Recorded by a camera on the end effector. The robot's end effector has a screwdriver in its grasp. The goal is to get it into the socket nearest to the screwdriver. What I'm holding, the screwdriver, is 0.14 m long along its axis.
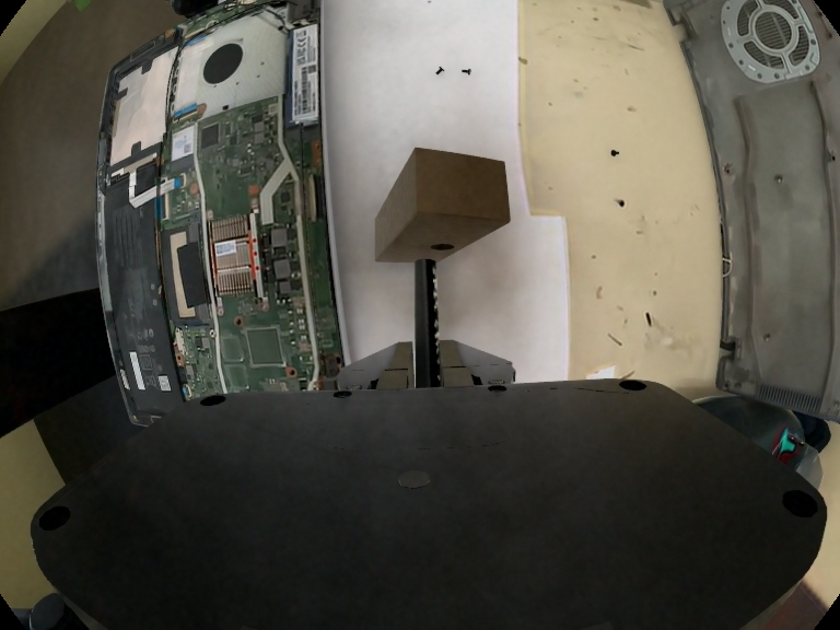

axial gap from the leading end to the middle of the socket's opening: 6.1 mm
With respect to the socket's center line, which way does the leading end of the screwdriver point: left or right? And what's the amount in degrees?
0 degrees
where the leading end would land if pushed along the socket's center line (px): (425, 248)
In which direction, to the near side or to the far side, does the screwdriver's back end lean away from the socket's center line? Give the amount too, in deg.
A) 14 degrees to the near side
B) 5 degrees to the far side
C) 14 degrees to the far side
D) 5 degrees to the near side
D
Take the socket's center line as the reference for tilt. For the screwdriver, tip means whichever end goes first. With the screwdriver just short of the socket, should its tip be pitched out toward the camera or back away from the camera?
Out toward the camera
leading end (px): (425, 262)
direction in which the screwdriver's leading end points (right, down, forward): [-0.03, -0.99, 0.13]
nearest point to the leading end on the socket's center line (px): (443, 261)
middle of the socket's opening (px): (442, 247)
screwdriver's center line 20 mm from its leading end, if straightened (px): (426, 309)
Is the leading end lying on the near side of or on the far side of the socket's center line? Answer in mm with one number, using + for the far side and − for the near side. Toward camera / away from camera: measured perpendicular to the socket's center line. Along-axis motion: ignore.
1.4
